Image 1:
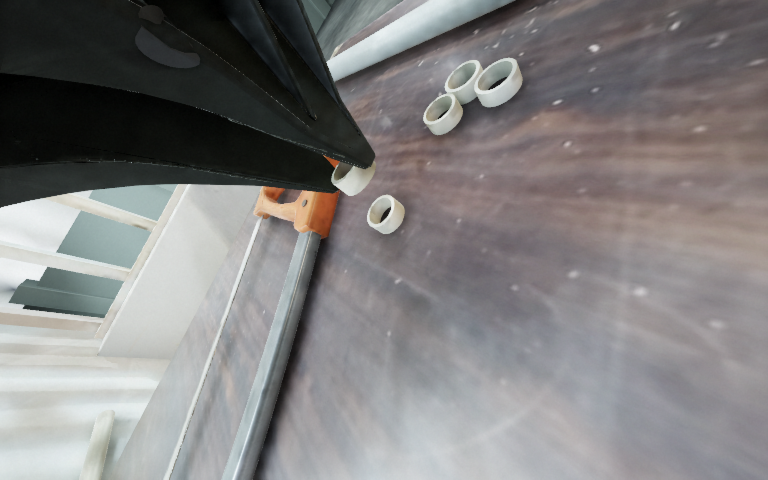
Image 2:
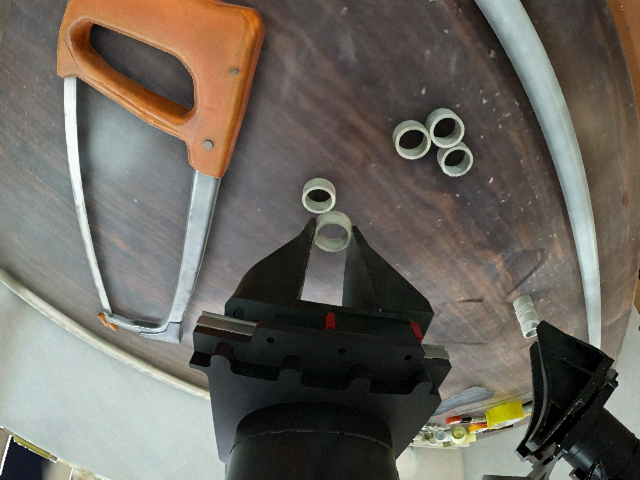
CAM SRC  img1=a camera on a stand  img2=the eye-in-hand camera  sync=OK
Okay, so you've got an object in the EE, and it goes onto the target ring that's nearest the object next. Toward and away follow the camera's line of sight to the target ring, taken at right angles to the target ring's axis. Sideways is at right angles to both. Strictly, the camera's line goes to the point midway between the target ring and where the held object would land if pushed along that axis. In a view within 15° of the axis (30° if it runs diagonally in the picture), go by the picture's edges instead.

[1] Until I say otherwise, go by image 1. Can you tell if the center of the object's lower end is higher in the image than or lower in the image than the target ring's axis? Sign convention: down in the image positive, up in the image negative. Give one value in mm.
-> -8.0
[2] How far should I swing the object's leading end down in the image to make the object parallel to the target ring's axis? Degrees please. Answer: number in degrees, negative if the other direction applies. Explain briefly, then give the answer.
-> Leading end at (360, 178)
10 mm back along its center line: (345, 165)
If it were straight, that would be at (345, 167)
The difference has a component of 1.1 px up in the image
At about 2.14 px/mm, that's 1.1 / 2.14 = 0.5 mm
Its back end leans asin(0.5 / 10) = 3° that way, so its leading end points down in the image
Answer: -3
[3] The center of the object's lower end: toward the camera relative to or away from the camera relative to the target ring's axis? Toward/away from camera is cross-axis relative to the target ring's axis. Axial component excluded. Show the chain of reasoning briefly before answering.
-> Image 1: leading end at (360, 178), target ring at (380, 210)
Image 2: leading end at (332, 226), target ring at (318, 200)
Let g be the gap along the axis, d the offset away from image 1's camera, and s the offset downward in image 1
s ≈ -8.0 mm
In image 1 it looks 16.9 mm out along the axis: 0.79 g + 0.61 d + 0.02 s = 16.9
In image 2 it looks 14.1 mm out along the axis: 0.58 g - 0.68 d + 0.45 s = 14.1
Solving: g = 25.1 mm, d = -4.6 mm
Answer: toward
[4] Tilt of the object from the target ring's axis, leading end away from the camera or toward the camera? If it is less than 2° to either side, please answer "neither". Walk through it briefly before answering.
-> Leading end at (360, 178)
10 mm back along its center line: (345, 165)
If it were straight, that would be at (345, 167)
The difference has a component of 1.0 px away from the camera
At about 0.96 px/mm, that's 1.0 / 0.96 = 1.0 mm
Its back end leans asin(1.0 / 10) = 6° that way, so its leading end points toward the camera
Answer: toward
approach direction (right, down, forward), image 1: [0.65, 0.37, 0.67]
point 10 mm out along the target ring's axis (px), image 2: (317, 209)
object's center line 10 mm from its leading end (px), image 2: (332, 236)
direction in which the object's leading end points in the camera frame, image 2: [0.05, -0.59, 0.81]
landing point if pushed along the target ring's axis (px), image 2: (333, 200)
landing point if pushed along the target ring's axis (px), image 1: (392, 202)
